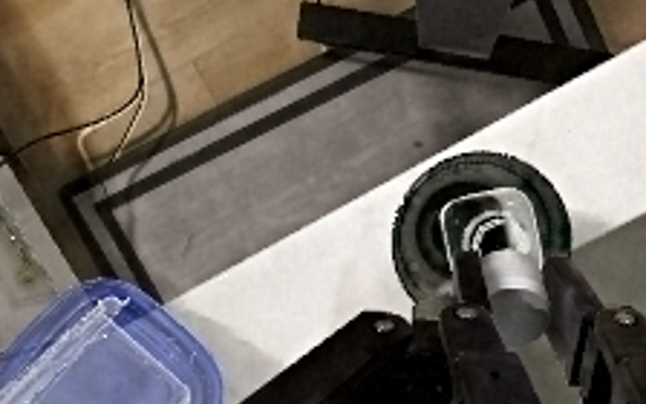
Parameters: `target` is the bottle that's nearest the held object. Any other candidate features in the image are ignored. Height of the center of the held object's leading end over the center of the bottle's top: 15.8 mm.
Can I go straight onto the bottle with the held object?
Not yet. Tilt the held object's back end 30° up in the image, pivoting on its leading end. Move the held object 9.2 mm up in the image. Then push it straight on.
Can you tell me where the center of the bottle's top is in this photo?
[501, 246]
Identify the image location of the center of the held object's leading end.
[503, 279]
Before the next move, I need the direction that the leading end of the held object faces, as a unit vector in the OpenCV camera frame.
[0.00, -0.60, 0.80]
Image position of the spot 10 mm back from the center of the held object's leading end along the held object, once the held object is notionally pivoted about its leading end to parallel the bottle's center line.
[508, 283]
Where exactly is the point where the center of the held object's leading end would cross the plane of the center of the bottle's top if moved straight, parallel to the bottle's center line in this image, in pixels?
[497, 273]
